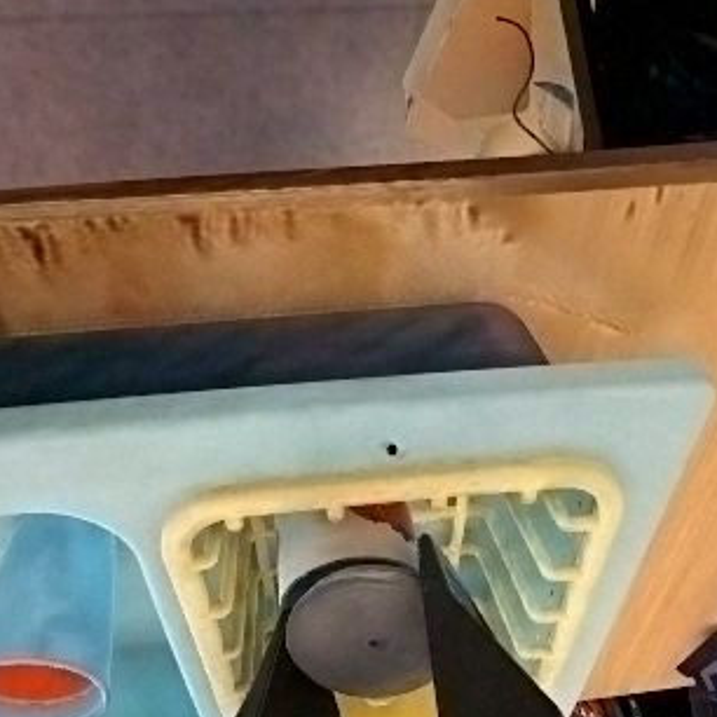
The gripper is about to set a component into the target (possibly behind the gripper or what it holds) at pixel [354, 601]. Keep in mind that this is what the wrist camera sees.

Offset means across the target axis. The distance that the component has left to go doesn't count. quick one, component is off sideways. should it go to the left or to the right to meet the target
to the left
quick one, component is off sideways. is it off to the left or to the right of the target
to the right
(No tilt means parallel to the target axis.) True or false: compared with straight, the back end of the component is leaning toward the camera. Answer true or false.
true
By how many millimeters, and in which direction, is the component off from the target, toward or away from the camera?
10.6 mm toward the camera
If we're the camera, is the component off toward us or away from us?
toward us
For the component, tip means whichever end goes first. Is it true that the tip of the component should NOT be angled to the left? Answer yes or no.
no
